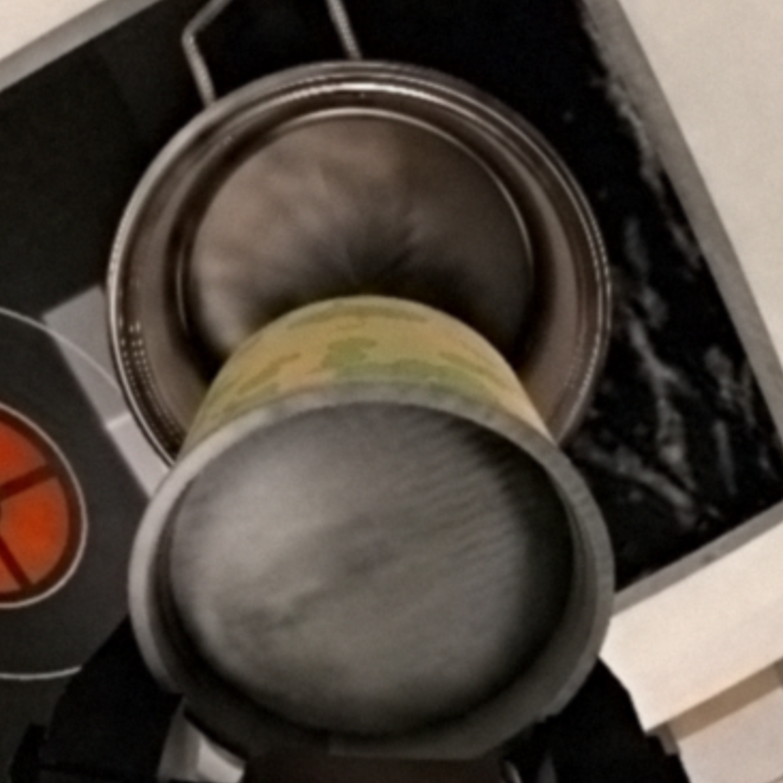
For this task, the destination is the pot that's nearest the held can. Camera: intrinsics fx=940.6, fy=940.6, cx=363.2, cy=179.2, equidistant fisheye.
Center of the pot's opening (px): (359,322)
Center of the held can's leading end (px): (366,462)
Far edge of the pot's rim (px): (362,539)
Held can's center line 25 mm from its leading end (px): (368,519)
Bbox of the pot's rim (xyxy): [123, 78, 596, 538]
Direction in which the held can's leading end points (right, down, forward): [-0.01, -0.09, 1.00]
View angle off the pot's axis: 14 degrees
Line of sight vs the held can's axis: 22 degrees
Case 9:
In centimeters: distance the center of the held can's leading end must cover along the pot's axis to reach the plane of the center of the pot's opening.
Hard to tell from nearly end-on: probably 0.60 to 2.50 cm. A look from the side would settle it.
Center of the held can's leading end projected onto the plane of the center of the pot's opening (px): (365,444)
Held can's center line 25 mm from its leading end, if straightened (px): (367,520)
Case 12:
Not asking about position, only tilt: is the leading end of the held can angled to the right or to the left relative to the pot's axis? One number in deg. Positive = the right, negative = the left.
0
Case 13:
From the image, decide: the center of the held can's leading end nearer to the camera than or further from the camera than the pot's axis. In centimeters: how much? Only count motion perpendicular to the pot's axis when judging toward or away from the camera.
Further, 2.53 cm
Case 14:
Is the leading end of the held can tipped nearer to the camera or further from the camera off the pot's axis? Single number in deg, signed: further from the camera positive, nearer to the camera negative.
1
